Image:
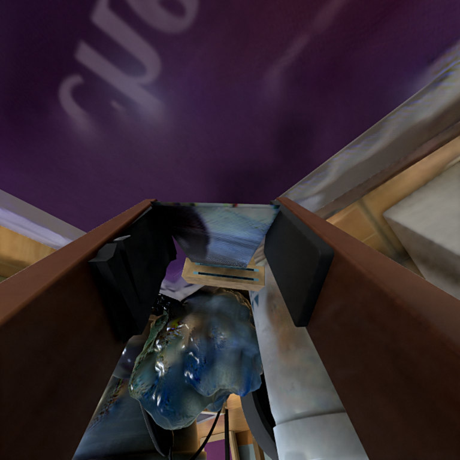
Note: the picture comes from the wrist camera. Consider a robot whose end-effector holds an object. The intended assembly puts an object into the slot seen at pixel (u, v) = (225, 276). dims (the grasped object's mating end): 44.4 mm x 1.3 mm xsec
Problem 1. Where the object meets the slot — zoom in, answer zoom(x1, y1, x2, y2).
zoom(150, 140, 330, 320)
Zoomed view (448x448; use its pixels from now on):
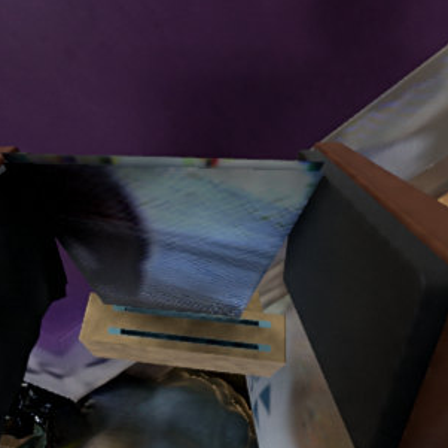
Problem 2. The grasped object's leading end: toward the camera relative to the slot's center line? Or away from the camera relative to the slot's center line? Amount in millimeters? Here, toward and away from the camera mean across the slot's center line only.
away, 8.7 mm
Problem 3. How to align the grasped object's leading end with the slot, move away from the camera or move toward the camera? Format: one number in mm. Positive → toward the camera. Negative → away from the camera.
8.7
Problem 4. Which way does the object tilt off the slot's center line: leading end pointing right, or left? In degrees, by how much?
0 degrees
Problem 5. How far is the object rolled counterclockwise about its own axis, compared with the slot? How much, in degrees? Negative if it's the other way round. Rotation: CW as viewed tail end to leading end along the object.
2
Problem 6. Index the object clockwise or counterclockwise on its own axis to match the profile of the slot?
clockwise
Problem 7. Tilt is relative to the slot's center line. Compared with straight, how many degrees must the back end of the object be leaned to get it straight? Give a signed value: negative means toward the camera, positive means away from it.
+6°
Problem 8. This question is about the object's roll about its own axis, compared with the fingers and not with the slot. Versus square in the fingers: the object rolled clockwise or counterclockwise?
clockwise
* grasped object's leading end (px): [172, 309]
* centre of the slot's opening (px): [189, 339]
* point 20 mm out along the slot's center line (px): [190, 322]
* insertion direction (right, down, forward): [-0.04, 0.50, 0.87]
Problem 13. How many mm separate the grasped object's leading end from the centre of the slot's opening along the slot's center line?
Hard to tell from nearly end-on: roughly 0 to 9 mm. A side view would settle it.
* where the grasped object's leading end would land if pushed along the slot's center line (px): [172, 313]
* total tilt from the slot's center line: 6 degrees
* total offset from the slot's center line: 10.3 mm
